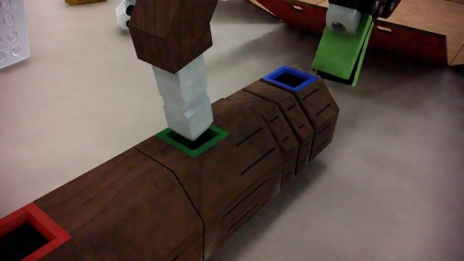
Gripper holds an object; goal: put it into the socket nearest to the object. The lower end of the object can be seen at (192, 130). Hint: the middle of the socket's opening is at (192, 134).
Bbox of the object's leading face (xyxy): [173, 117, 211, 143]
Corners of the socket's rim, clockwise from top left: (166, 134), (191, 120), (218, 133), (193, 149)
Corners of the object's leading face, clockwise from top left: (173, 133), (191, 117), (211, 127), (193, 143)
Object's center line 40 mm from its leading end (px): (172, 35)
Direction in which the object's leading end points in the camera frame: [0.09, 0.72, 0.69]
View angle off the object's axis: 47°
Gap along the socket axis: 5.1 mm
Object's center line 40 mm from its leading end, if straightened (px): (191, 24)
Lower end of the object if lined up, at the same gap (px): (192, 123)
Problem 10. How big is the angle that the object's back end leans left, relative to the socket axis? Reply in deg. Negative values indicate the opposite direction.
9
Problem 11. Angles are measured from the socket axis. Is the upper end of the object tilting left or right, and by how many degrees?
Left, 9 degrees
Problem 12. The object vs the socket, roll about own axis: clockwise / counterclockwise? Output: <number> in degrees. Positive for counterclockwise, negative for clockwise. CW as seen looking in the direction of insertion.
1
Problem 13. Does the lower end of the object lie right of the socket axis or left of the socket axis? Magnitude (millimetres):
Left, 0.1 mm
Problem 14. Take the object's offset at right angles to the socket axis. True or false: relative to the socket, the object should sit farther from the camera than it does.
True
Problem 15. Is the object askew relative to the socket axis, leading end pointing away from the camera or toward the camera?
Away
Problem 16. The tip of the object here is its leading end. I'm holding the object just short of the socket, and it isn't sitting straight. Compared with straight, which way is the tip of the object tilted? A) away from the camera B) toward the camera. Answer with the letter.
A
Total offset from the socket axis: 4.9 mm
